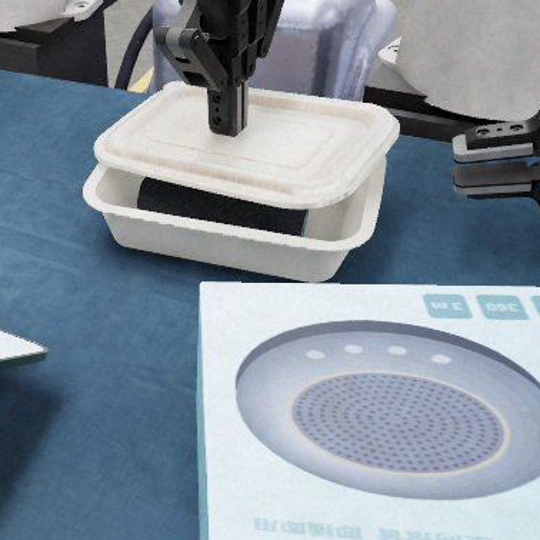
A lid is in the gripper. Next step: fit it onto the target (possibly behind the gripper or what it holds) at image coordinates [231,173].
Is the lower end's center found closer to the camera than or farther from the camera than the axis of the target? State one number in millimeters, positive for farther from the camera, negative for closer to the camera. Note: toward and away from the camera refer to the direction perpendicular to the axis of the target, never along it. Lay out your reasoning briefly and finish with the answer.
Lower end at [236, 139], target at [231, 173]
Gap along the axis ≈ 9.7 mm
Pushed straight on, it lands at [236, 151]
Its miss has a component of 22.8 px farther from the camera
Scale that way ≈ 0.8 px/mm
Offset = 22.8 / 0.8 = 28.5 mm
So: 28.5
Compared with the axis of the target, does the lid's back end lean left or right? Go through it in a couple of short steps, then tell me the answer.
Lower end at [236, 139]
10 mm back along its center line: [236, 126]
If it were straight, that would be at [237, 126]
The difference has a component of 1.3 px left
At about 1.53 px/mm, that's 1.3 / 1.53 = 0.8 mm
Its back end leans asin(0.8 / 10) = 5° that way, so its lower end points right
So: Left
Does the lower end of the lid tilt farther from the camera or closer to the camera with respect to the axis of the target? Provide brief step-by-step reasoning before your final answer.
Lower end at [236, 139]
10 mm back along its center line: [236, 126]
If it were straight, that would be at [237, 126]
The difference has a component of 0.3 px farther from the camera
At about 0.75 px/mm, that's 0.3 / 0.75 = 0.4 mm
Its back end leans asin(0.4 / 10) = 2° that way, so its lower end points closer to the camera
So: Closer
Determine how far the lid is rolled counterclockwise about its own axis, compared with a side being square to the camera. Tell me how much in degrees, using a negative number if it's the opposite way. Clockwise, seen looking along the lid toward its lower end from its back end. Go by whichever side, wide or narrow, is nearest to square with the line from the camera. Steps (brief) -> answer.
Across its lower end, its midline runs from [126, 119] to [377, 164]
Square to the camera, that would run from [103, 150] to [386, 127]
So it's rolled about 30° clockwise
So: -30
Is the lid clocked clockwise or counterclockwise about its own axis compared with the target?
Clockwise
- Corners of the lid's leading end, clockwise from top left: [74, 159], [172, 83], [417, 116], [330, 220]
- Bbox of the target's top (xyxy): [86, 118, 386, 248]
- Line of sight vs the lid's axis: 61 degrees
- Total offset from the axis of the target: 28.7 mm
